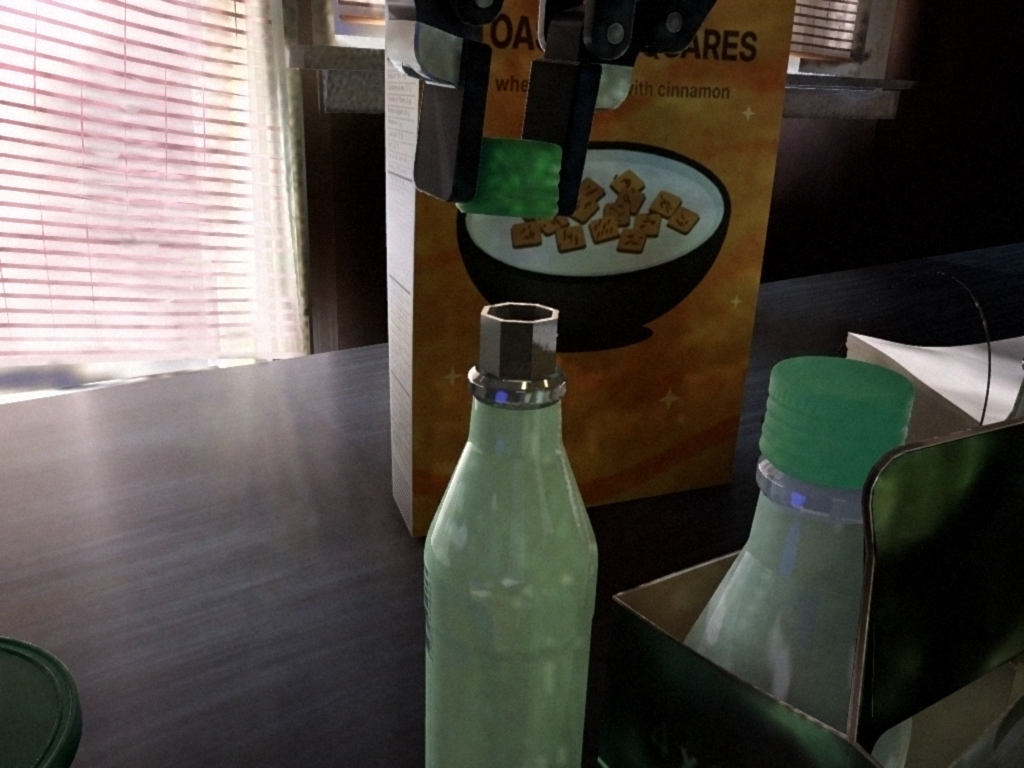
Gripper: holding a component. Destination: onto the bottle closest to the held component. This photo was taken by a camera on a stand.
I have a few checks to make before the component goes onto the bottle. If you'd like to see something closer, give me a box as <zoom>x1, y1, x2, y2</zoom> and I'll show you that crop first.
<zoom>340, 110, 610, 380</zoom>
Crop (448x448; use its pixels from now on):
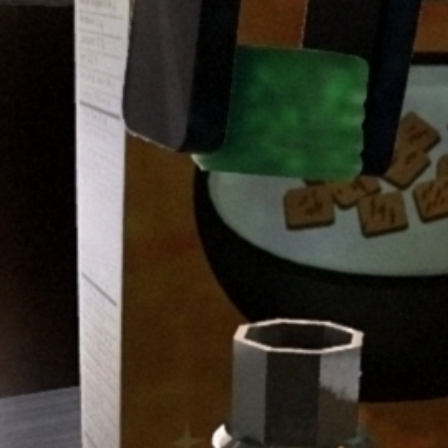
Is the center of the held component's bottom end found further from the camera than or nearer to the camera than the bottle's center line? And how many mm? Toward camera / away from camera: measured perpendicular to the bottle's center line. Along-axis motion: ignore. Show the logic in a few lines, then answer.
Leading end at (275, 175), bottle at (299, 335)
Gap along the axis ≈ 23.0 mm
Pushed straight on, it lands at (271, 322)
Its miss has a component of 12.1 px further from the camera
Scale that way ≈ 1.58 px/mm
Offset = 12.1 / 1.58 = 7.7 mm
Answer: further, 7.7 mm
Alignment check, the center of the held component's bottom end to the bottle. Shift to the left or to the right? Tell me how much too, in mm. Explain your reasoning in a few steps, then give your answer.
Leading end at (275, 175), bottle at (299, 335)
Gap along the axis ≈ 23.0 mm
Pushed straight on, it lands at (271, 322)
Its miss has a component of 28.3 px to the left
Scale that way ≈ 6.45 px/mm
Offset = 28.3 / 6.45 = 4.4 mm
Answer: right, 4.4 mm
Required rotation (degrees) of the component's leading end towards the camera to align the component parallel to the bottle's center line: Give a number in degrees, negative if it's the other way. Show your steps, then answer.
If it were straight, the component would be seen about 82° from end-on
It's seen about 89° from end-on
Its upper end leans 89 - 82 = 7° further from the camera, so its leading end points nearer to the camera
Answer: -7
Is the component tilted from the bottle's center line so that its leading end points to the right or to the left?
left
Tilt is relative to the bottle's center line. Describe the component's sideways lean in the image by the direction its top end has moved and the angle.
Right, 2°
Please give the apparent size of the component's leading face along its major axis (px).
167 px
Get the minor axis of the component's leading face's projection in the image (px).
4 px
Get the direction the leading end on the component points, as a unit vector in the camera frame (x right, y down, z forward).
[-0.08, 0.97, 0.21]
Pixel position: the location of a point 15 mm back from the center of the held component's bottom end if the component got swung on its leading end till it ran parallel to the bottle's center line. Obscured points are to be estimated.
(279, 74)
